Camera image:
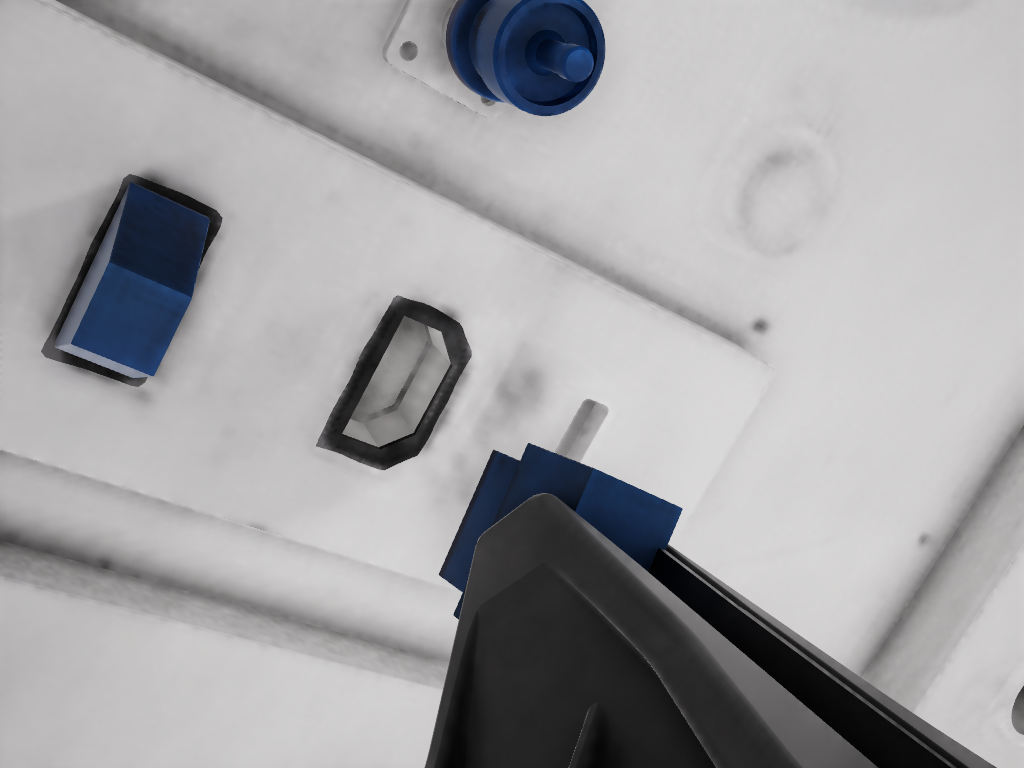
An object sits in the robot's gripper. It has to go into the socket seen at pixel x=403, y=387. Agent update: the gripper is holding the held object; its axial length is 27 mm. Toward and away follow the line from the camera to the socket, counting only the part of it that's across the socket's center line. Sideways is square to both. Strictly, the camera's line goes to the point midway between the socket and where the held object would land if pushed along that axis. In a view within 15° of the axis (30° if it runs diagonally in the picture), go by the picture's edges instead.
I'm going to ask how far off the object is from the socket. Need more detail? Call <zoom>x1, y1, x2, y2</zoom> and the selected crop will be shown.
<zoom>280, 250, 670, 640</zoom>
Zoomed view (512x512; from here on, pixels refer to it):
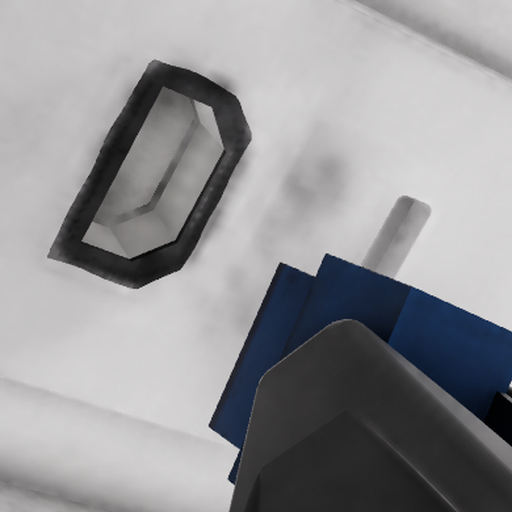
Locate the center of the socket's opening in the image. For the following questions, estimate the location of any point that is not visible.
x=161, y=181
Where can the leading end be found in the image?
x=279, y=358
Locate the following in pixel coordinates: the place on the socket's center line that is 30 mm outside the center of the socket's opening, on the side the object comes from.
x=264, y=314
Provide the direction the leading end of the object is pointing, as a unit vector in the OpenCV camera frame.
[-0.42, -0.13, 0.90]
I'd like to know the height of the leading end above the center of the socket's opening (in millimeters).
21 mm
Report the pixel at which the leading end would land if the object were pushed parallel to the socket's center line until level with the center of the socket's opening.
x=207, y=262
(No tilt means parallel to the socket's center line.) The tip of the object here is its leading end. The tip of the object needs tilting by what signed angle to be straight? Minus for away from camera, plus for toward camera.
+10°
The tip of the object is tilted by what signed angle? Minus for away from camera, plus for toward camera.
-10°
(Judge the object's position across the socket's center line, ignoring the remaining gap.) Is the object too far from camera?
Yes
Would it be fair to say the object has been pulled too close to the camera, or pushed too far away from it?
pushed
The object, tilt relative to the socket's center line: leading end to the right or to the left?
left
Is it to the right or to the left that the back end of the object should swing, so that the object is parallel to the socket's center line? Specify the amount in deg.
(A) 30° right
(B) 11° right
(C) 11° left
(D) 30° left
C
